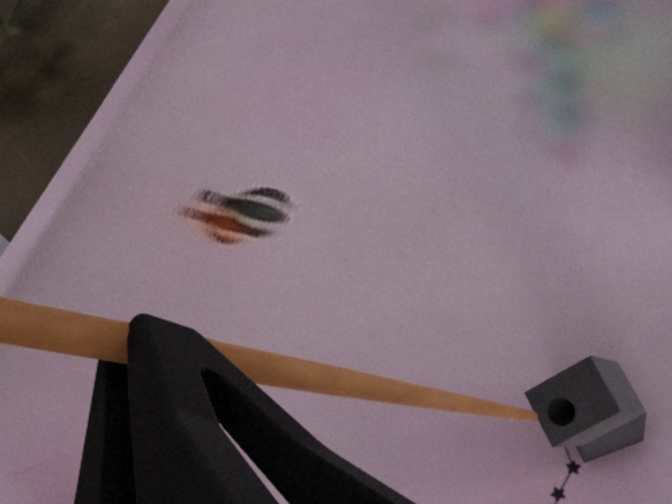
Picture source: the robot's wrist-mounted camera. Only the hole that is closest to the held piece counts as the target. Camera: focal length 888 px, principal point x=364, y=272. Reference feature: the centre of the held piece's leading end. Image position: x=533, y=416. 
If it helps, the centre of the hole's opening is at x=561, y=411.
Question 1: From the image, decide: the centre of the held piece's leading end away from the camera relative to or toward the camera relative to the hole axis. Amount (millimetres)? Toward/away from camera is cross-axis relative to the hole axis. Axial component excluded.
away, 6.1 mm
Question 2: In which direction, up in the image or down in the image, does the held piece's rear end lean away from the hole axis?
up
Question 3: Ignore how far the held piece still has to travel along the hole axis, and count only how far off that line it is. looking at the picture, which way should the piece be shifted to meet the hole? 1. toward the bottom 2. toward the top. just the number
2
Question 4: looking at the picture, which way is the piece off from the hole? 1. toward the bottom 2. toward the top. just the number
1
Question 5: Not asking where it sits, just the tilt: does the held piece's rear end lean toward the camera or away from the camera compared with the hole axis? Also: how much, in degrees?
away, 1.2°
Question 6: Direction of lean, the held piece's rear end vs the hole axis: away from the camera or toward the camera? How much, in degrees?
away, 1.2°
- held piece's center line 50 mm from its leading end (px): x=478, y=406
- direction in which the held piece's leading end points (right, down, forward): [0.51, 0.20, 0.84]
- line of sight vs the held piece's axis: 20.2°
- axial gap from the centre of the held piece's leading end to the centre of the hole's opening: 13.0 mm
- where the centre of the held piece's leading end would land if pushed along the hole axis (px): x=545, y=417
